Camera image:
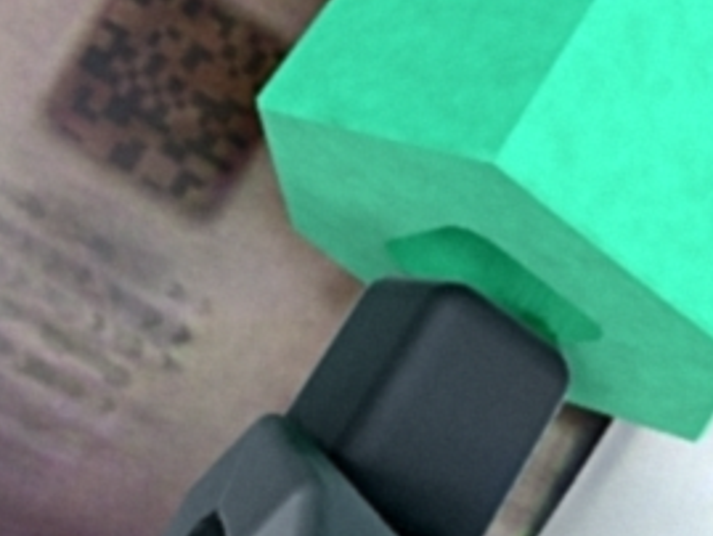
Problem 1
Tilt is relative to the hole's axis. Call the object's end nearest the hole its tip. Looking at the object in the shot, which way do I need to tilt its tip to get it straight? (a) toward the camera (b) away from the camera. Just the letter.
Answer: b
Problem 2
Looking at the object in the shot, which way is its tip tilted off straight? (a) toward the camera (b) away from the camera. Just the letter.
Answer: a
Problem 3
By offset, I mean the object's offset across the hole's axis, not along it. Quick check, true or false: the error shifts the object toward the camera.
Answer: False
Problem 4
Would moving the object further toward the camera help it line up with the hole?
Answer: Yes
